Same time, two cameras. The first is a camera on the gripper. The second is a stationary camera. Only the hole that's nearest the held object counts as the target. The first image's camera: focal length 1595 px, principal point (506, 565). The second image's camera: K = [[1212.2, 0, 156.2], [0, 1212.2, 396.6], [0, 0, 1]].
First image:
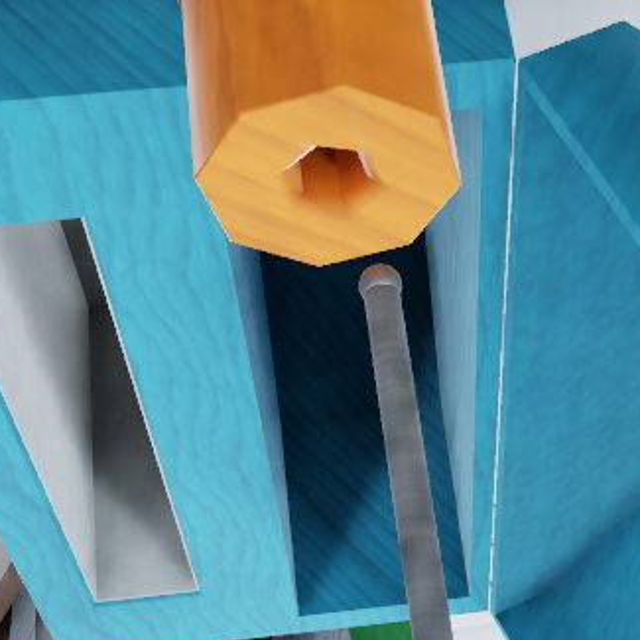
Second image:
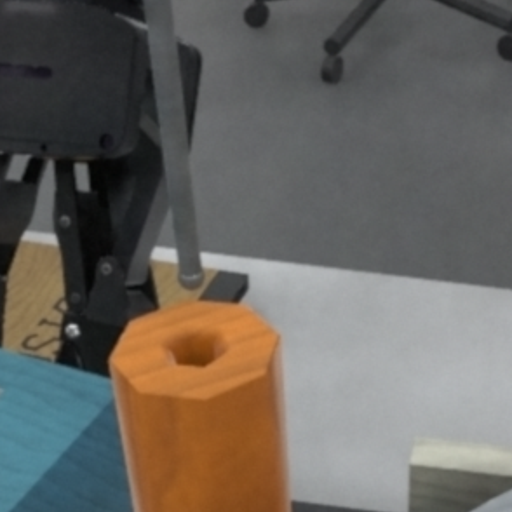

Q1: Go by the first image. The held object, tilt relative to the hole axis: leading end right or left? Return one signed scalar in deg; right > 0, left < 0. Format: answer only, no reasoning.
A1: -1
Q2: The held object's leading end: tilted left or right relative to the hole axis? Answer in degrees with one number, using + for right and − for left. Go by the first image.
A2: -1
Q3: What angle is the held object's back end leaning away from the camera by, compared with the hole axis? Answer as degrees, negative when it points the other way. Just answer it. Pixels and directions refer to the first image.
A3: 0
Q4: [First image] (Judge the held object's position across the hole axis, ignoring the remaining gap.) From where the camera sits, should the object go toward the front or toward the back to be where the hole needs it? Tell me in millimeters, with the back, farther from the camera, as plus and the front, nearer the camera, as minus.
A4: +3 mm
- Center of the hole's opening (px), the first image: (331, 183)
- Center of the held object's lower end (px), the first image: (377, 268)
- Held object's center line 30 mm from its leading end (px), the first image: (425, 583)
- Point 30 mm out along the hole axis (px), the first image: (366, 471)
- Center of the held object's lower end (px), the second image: (192, 288)
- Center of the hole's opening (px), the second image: (194, 346)
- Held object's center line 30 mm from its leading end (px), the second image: (165, 67)
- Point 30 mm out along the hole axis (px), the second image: (172, 146)
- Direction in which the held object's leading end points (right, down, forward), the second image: [0.12, 0.78, 0.62]
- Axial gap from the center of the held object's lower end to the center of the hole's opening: 12 mm
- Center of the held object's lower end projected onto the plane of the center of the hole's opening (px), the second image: (200, 362)
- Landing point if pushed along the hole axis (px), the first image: (363, 160)
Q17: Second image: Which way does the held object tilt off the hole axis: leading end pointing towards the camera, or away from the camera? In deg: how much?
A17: 0 degrees
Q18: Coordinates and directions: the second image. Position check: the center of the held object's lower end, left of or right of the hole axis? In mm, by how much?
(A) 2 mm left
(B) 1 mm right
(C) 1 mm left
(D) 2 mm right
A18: B
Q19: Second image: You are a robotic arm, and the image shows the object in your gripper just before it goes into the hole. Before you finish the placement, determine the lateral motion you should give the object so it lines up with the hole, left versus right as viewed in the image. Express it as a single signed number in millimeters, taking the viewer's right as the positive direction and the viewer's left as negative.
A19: -1 mm
